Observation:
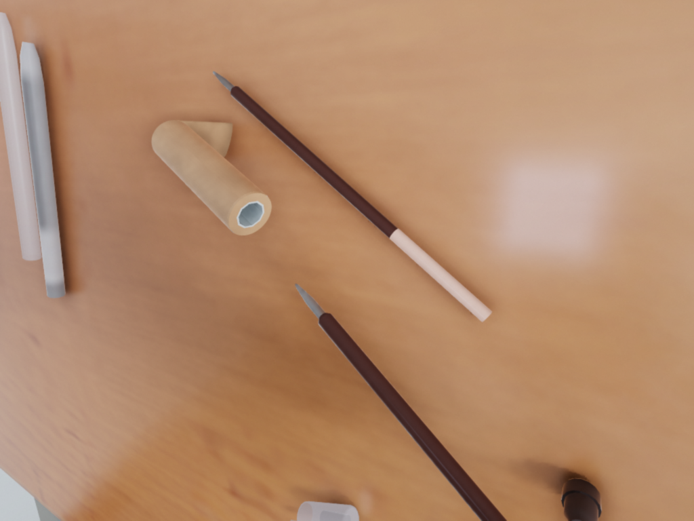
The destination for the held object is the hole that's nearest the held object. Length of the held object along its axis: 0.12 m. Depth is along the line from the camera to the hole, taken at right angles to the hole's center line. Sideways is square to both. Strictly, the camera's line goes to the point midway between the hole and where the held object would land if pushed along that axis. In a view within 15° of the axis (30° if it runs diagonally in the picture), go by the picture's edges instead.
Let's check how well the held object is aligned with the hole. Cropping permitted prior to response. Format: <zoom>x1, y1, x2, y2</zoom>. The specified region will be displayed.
<zoom>160, 130, 400, 370</zoom>
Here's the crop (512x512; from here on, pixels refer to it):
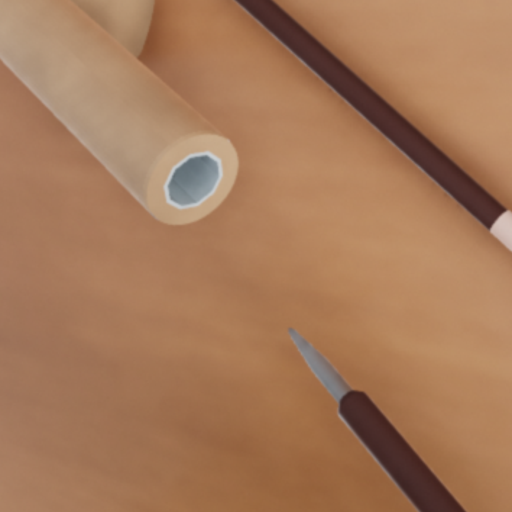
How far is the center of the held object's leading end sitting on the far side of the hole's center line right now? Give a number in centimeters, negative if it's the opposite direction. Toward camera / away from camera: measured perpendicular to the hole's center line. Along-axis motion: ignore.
0.63
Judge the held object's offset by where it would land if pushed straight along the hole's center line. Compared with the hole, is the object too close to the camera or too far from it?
Too far
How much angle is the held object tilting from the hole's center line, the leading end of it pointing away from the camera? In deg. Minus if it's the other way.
-9
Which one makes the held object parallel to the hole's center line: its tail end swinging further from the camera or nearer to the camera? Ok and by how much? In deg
9° nearer
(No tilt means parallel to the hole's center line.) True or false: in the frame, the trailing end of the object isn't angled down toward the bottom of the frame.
False
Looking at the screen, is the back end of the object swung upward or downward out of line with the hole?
downward
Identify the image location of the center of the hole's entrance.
(194, 180)
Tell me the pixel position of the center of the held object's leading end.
(288, 327)
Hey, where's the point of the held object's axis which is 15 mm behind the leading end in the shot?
(368, 423)
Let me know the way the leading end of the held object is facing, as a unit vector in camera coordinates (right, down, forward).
[-0.64, -0.69, 0.35]
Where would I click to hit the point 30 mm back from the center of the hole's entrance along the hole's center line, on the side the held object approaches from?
(349, 329)
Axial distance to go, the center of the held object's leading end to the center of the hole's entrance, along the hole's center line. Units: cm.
2.06 cm
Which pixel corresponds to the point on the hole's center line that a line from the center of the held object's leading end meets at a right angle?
(295, 277)
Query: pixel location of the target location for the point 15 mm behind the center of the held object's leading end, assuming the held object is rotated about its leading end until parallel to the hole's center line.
(371, 411)
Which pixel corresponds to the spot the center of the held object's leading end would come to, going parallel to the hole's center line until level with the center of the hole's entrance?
(192, 230)
